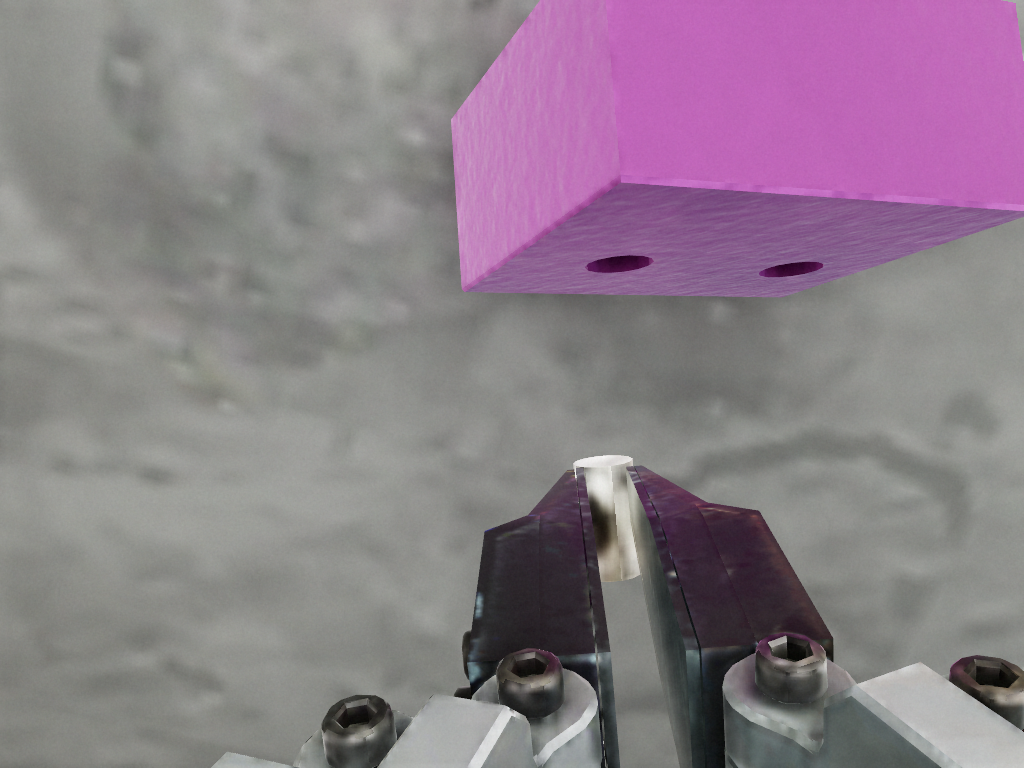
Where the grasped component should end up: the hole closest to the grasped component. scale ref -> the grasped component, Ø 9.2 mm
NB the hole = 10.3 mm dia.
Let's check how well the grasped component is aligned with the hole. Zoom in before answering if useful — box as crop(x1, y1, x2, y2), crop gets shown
crop(380, 100, 910, 630)
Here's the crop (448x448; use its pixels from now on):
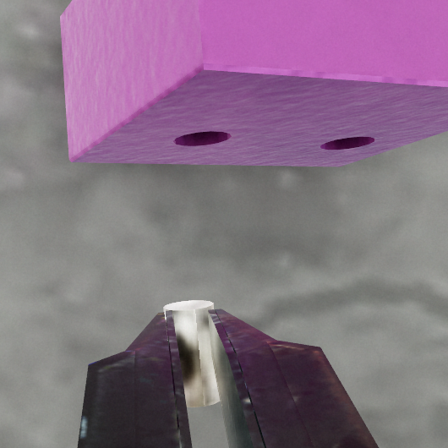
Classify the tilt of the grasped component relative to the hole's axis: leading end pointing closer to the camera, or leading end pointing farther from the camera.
Closer
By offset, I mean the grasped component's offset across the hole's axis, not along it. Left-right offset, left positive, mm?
4.9 mm
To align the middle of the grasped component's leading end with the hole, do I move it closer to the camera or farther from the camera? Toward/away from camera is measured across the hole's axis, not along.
Closer
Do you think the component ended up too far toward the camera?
No
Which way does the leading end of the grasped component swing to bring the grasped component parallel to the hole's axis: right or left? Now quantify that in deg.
Right, 1°
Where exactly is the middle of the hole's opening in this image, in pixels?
(202, 138)
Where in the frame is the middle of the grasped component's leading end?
(188, 305)
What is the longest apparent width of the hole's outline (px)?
58 px
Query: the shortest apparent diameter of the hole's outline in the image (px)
13 px
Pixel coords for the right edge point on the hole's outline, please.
(231, 136)
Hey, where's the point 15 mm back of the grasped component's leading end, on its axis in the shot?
(195, 385)
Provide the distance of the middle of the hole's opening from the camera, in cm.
13.3 cm
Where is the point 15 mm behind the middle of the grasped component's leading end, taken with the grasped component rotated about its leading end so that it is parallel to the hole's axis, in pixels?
(194, 388)
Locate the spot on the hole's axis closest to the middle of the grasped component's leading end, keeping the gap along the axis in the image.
(215, 302)
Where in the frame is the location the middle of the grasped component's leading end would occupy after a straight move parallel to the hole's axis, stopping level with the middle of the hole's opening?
(175, 149)
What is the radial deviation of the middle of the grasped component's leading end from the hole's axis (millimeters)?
8.1 mm
